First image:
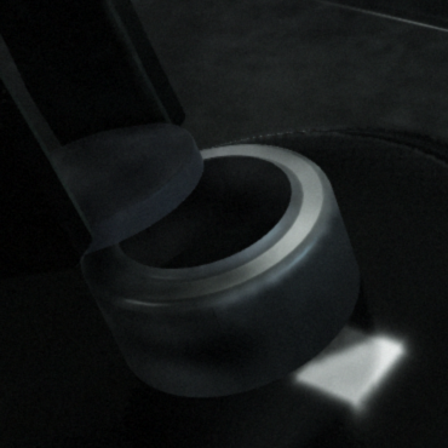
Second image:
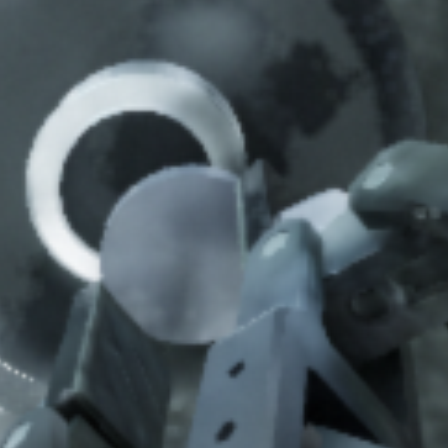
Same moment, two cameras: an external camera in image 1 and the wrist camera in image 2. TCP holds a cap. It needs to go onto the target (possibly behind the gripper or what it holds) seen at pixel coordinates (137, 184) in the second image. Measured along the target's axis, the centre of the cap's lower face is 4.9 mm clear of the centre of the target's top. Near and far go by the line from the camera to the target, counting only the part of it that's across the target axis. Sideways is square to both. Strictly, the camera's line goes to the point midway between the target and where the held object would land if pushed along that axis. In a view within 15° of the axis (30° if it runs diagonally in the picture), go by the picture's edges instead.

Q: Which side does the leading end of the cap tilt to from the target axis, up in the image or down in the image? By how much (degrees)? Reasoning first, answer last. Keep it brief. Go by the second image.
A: Leading end at [192, 248]
10 mm back along its center line: [191, 272]
If it were straight, that would be at [191, 263]
The difference has a component of 9.3 px down in the image
At about 5.44 px/mm, that's 9.3 / 5.44 = 1.7 mm
Its back end leans asin(1.7 / 10) = 10° that way, so its leading end points up in the image
Answer: Up, 10°
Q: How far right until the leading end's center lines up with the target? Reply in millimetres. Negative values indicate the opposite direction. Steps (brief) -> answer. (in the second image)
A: Leading end at [192, 248], target at [137, 184]
Gap along the axis ≈ 4.9 mm
Pushed straight on, it lands at [192, 241]
Its miss has a component of 55.2 px right
Scale that way ≈ 5.01 px/mm
Offset = 55.2 / 5.01 = 11.0 mm
Answer: -11.0
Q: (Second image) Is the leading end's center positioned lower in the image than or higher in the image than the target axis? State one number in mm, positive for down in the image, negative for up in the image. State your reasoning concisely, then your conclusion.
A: Leading end at [192, 248], target at [137, 184]
Gap along the axis ≈ 4.9 mm
Pushed straight on, it lands at [192, 241]
Its miss has a component of 57.8 px down in the image
Scale that way ≈ 5.0 px/mm
Offset = 57.8 / 5.0 = 11.6 mm
Answer: 11.6
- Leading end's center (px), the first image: [106, 199]
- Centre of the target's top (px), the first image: [207, 209]
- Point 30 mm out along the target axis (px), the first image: [154, 75]
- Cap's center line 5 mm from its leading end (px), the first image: [93, 177]
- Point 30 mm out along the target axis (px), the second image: [125, 222]
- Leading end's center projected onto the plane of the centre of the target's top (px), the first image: [116, 219]
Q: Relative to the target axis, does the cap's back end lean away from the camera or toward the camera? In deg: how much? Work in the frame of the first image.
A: Away, 9°
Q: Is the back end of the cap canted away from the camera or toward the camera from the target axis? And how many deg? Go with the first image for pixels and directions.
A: Away, 9°
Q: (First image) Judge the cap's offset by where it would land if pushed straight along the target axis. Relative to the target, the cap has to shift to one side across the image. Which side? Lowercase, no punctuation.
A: right
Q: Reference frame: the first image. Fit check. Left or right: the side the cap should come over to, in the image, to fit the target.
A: Right
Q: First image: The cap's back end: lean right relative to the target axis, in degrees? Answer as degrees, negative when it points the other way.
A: -3
